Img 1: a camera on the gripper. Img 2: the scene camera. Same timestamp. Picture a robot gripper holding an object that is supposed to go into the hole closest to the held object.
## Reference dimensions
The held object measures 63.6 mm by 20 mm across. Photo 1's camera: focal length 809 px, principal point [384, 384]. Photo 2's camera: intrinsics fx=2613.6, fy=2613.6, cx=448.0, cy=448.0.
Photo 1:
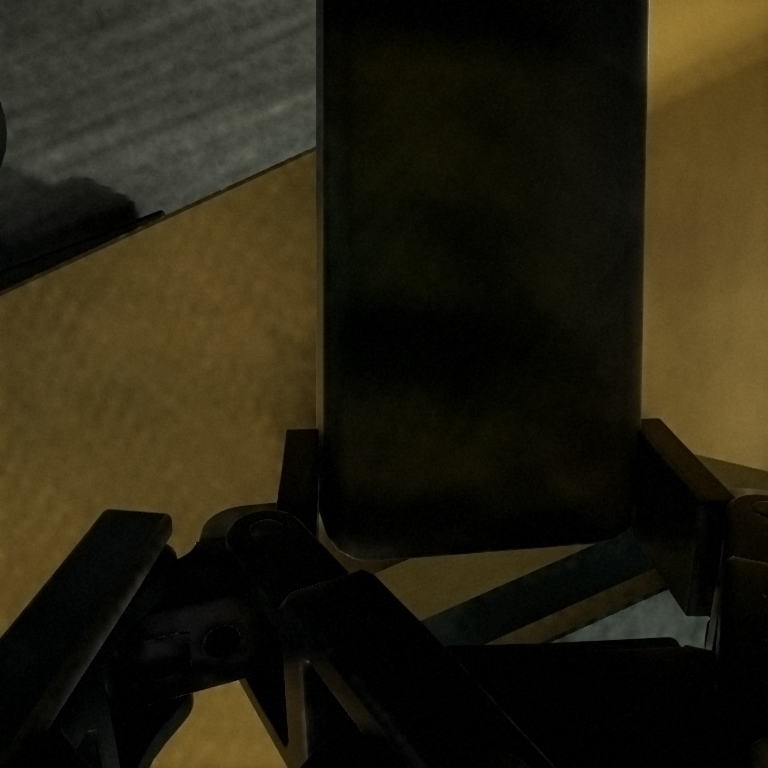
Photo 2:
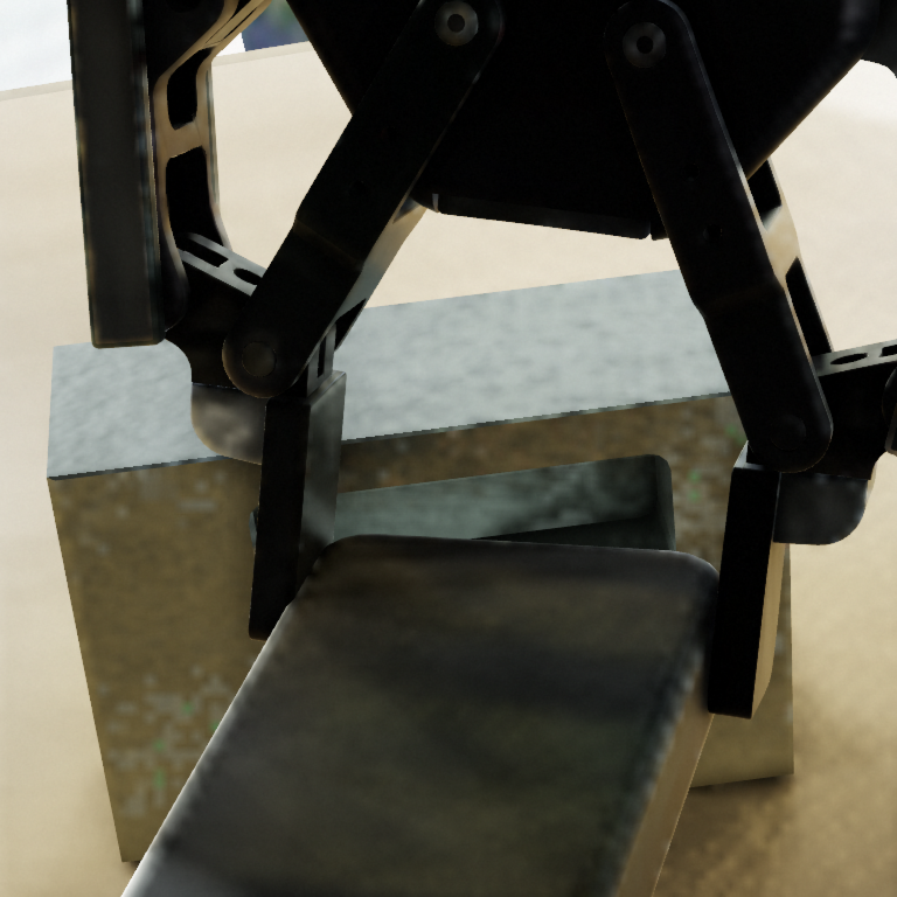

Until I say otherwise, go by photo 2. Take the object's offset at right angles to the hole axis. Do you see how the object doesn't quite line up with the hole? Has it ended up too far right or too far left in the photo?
It's ended up too far right.

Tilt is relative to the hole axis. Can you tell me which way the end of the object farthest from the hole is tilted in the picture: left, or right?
Left

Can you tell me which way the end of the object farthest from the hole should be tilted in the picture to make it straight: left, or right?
Right

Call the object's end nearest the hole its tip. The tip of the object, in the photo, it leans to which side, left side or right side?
right

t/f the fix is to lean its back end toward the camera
false

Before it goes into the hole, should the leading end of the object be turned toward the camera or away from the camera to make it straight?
toward

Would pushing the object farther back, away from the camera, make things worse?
Yes
